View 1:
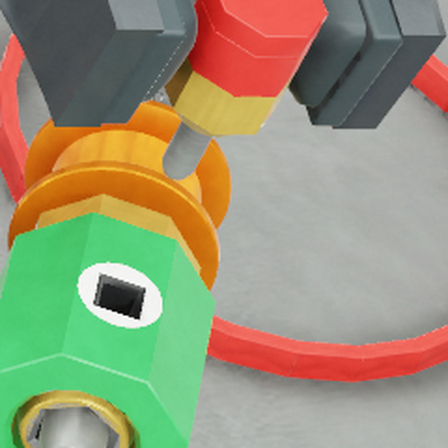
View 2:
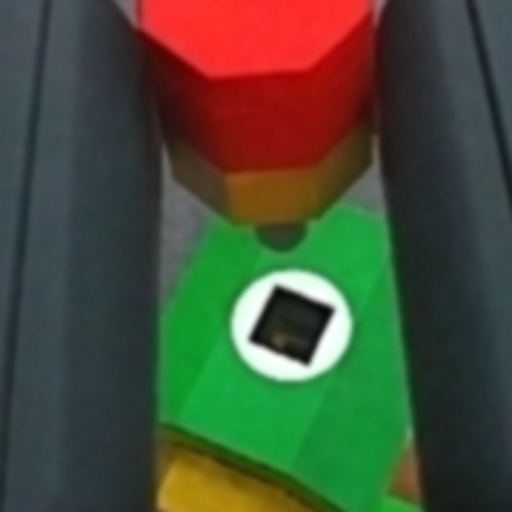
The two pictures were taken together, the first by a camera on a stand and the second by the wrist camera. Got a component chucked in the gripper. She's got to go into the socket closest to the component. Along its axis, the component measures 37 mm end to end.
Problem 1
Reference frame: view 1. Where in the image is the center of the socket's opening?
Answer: (120, 295)
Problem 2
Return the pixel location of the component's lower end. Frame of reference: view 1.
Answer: (173, 172)
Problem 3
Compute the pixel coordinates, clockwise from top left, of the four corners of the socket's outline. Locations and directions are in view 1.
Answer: (102, 272), (144, 287), (138, 317), (95, 302)
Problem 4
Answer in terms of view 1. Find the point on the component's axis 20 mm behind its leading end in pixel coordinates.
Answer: (224, 77)
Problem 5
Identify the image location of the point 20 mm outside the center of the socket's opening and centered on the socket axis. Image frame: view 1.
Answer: (162, 200)
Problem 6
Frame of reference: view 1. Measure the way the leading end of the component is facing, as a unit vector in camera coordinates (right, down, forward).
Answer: [-0.31, 0.61, 0.72]
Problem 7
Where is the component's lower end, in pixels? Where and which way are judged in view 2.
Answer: (282, 237)
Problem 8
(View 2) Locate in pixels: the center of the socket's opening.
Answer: (291, 324)
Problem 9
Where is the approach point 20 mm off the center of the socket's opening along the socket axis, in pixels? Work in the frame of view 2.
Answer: (286, 251)
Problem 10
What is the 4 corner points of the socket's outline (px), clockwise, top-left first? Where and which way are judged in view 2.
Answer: (277, 287), (331, 310), (306, 362), (251, 339)
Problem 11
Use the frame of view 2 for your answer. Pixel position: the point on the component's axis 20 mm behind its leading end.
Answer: (268, 117)
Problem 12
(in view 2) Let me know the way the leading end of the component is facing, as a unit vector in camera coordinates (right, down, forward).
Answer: [0.08, 0.63, 0.77]
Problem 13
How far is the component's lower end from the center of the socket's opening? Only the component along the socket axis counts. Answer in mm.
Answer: 24.9 mm
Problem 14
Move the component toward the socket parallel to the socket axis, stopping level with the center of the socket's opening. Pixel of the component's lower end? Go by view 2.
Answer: (289, 331)
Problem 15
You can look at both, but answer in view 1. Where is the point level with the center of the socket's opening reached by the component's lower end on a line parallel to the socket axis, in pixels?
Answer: (120, 291)
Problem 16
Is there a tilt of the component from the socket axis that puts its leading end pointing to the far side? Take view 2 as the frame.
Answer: No
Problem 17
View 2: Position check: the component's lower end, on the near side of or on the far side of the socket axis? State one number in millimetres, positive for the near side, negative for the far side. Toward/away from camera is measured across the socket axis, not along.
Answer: 0.8
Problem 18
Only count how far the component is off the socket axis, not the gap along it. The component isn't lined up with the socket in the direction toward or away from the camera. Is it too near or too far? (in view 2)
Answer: Too near
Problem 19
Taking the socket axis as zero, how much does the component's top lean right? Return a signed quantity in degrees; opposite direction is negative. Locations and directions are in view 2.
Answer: -1.0
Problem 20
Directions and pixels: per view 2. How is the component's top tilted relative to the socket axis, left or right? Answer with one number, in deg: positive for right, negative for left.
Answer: -1.0
